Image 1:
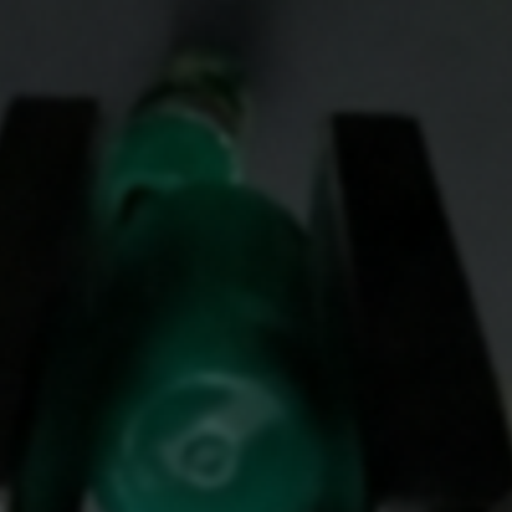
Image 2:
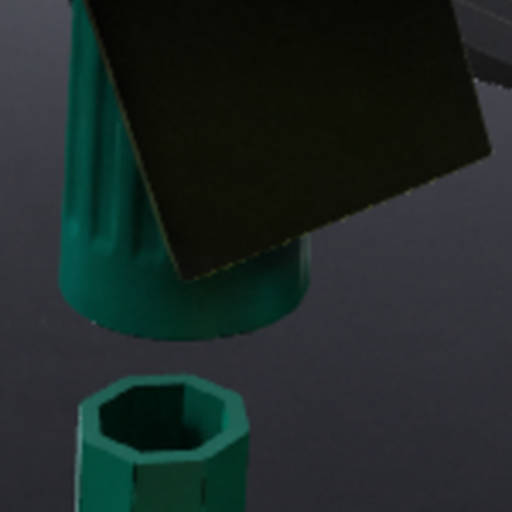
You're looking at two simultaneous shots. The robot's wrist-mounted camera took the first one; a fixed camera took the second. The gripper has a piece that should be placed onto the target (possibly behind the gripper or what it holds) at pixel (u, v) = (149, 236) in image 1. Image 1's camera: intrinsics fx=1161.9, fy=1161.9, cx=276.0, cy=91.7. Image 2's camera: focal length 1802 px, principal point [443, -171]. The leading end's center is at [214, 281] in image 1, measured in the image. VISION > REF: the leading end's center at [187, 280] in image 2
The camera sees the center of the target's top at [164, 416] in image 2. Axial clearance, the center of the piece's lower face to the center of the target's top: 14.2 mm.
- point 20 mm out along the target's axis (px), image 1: [126, 294]
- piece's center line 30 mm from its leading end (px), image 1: [211, 433]
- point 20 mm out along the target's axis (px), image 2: [175, 164]
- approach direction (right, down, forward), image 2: [-0.07, 0.98, 0.21]
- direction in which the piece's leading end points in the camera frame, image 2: [-0.06, 0.97, 0.24]
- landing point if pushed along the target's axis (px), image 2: [178, 465]
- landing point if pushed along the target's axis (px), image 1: [219, 241]
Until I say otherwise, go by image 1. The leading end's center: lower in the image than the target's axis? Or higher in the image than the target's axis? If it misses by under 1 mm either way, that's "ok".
ok
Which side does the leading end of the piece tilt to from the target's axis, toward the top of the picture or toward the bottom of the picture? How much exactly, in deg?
up, 1 deg
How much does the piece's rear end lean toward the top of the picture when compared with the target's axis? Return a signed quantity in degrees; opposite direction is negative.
-1
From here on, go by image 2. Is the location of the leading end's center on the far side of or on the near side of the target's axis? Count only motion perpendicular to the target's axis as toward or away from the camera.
near side
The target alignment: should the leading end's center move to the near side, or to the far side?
far side
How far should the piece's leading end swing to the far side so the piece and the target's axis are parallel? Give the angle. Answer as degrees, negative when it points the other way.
-2
